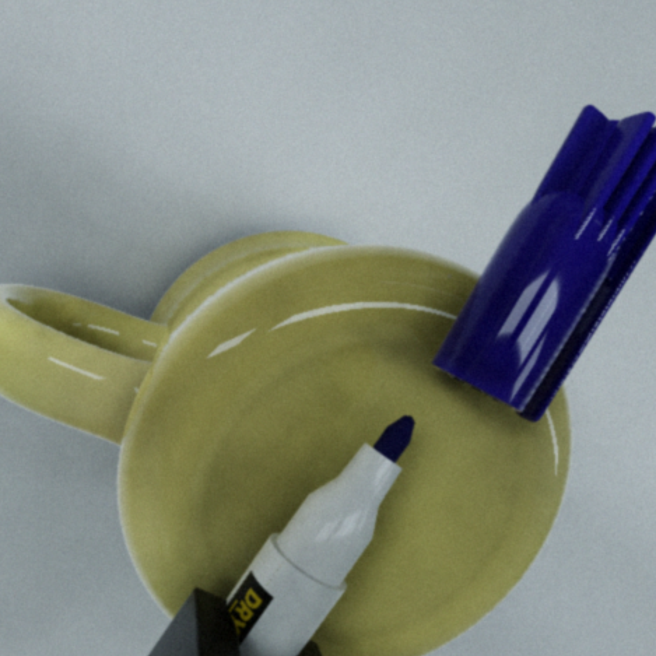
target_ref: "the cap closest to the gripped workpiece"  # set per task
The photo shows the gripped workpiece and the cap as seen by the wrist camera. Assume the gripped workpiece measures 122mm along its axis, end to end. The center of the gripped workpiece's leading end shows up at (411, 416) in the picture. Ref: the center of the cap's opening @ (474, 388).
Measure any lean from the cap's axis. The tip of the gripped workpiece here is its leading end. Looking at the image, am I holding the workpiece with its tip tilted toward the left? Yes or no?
No
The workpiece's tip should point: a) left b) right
a
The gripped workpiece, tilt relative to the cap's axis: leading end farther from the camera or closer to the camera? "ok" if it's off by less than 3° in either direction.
Farther
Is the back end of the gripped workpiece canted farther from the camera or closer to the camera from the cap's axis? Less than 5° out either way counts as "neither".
Closer
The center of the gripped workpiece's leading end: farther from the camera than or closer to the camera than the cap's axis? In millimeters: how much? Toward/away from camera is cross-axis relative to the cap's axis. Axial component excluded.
Hard to tell from this view: somewhere between 7.0 mm closer and 16.0 mm farther. I'd look again from closer, or from another side.
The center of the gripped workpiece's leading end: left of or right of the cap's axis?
Left
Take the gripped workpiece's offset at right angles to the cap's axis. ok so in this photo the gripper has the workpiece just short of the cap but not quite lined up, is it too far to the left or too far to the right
too far to the left
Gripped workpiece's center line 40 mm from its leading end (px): (269, 615)
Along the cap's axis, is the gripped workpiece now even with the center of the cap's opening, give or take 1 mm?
No
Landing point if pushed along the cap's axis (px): (438, 368)
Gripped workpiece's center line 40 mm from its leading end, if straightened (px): (299, 613)
